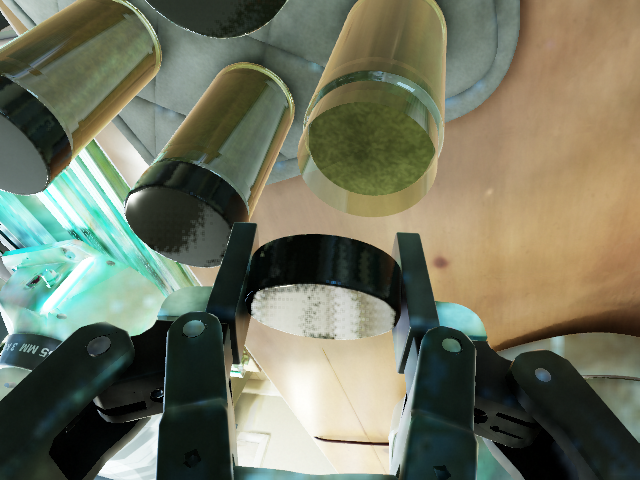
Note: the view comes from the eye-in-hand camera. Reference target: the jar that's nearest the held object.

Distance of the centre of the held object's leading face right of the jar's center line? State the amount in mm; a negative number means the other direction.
-4.1
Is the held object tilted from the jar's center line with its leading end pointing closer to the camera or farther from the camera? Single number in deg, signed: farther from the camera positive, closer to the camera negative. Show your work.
If it were straight, the held object would be seen about 52° from end-on
It's seen about 64° from end-on
Its rear end leans 64 - 52 = 12° farther from the camera, so its leading end points closer to the camera
Final answer: -12
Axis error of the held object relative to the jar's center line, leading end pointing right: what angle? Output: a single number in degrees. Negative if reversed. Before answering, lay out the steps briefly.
Leading end at (325, 272)
10 mm back along its center line: (322, 303)
If it were straight, that would be at (318, 299)
The difference has a component of 4.5 px right
At about 3.55 px/mm, that's 4.5 / 3.55 = 1.3 mm
Its rear end leans asin(1.3 / 10) = 7° that way, so its leading end points left
Final answer: -7
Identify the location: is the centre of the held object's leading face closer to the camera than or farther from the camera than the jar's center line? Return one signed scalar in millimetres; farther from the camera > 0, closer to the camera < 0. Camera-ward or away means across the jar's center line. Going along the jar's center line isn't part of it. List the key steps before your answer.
Leading end at (325, 272), jar at (369, 148)
Gap along the axis ≈ 30.1 mm
Pushed straight on, it lands at (342, 204)
Its miss has a component of 60.4 px farther from the camera
Scale that way ≈ 2.45 px/mm
Offset = 60.4 / 2.45 = 24.7 mm
Final answer: 24.7
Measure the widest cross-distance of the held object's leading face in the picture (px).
151 px
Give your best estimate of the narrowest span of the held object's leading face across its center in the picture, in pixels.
66 px
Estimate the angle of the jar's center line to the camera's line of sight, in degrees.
35°
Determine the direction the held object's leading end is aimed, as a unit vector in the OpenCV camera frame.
[0.10, -0.86, 0.50]
